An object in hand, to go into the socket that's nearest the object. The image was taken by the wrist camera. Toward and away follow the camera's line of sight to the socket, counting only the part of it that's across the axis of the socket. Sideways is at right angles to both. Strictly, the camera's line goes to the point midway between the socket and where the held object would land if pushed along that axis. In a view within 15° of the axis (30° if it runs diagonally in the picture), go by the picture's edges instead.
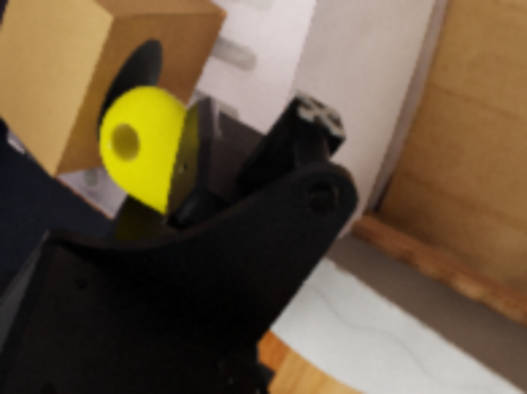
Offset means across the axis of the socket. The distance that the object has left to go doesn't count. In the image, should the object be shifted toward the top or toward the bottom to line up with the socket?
Toward the top
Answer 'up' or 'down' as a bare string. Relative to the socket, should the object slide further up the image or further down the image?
up
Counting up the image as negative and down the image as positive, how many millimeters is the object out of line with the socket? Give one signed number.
+7 mm
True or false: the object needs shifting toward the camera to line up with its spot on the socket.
False
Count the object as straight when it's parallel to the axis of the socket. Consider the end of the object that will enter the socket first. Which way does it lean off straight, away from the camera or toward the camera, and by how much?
Toward the camera, 10.1°
